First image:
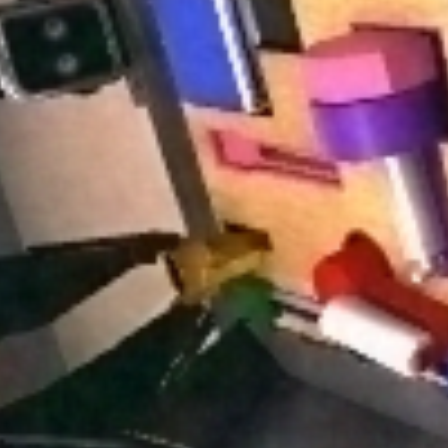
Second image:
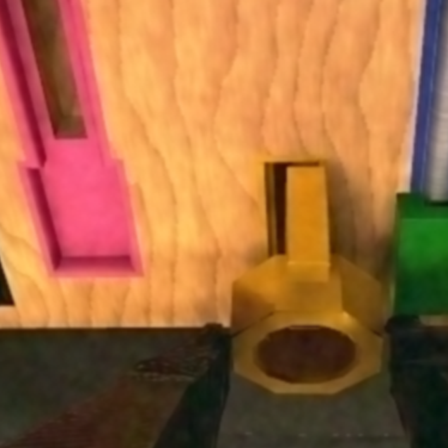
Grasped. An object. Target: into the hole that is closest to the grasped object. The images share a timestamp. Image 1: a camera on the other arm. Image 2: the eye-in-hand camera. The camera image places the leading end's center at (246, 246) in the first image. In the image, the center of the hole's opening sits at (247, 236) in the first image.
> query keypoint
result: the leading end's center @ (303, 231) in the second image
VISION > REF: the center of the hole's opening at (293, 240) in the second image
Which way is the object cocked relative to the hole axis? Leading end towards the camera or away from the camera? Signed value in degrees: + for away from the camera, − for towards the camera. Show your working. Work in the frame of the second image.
Leading end at (303, 231)
20 mm back along its center line: (305, 317)
If it were straight, that would be at (304, 307)
The difference has a component of 10.8 px away from the camera
At about 3.9 px/mm, that's 10.8 / 3.9 = 2.8 mm
Its rear end leans asin(2.8 / 20) = 8° that way, so its leading end points towards the camera
Answer: -8

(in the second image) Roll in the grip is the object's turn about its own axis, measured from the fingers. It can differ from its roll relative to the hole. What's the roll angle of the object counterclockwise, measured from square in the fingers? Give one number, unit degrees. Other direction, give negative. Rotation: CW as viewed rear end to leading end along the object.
-1

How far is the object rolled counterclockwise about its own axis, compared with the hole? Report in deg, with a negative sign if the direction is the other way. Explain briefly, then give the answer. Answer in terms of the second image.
Across its leading end, its midline runs from (285, 231) to (321, 231)
Matched to the hole, that would run from (285, 231) to (321, 230)
So it's rolled about 2° clockwise
Answer: -2

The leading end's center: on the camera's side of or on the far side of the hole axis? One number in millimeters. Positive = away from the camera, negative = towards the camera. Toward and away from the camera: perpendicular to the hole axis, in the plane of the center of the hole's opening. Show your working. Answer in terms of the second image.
The second image: leading end at (303, 231), hole at (293, 240)
The first image: leading end at (246, 246), hole at (247, 236)
Let g be the gap along the axis, d the offset away from the second image's camera, and s the offset to the right in the second image
s ≈ 2.1 mm
In the second image it looks -1.7 mm out along the axis: 0.67 g + 0.74 d - 0.01 s = -1.7
In the first image it looks 2.0 mm out along the axis: 0.93 g + 0.34 d + 0.13 s = 2.0
Solving: g = 4.0 mm, d = -5.9 mm
Answer: -5.9

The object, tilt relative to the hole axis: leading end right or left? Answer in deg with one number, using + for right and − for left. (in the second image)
-1

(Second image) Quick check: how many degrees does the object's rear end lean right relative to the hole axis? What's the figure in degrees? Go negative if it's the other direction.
1

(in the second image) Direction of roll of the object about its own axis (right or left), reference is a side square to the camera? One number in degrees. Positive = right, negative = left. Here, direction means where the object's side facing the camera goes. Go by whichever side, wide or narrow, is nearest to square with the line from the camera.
2

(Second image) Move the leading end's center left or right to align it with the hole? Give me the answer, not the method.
left

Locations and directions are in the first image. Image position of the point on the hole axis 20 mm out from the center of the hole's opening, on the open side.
(200, 257)

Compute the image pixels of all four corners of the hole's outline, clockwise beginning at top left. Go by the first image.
(222, 220), (267, 233), (273, 252), (228, 239)

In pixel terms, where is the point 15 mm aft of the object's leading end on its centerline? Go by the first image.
(209, 262)

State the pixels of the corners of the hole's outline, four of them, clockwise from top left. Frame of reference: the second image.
(266, 163), (317, 162), (317, 306), (272, 306)

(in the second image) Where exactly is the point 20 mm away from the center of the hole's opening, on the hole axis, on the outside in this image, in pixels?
(293, 313)

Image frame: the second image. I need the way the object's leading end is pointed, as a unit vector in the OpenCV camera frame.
[0.02, -0.74, 0.67]

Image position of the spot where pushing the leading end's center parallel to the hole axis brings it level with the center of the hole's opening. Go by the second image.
(303, 217)

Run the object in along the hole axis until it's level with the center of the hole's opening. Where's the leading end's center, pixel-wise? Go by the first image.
(255, 242)

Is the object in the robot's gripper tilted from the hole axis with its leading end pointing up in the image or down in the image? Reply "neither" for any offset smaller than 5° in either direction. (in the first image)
neither

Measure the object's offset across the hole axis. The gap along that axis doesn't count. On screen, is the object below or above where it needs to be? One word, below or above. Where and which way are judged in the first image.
below
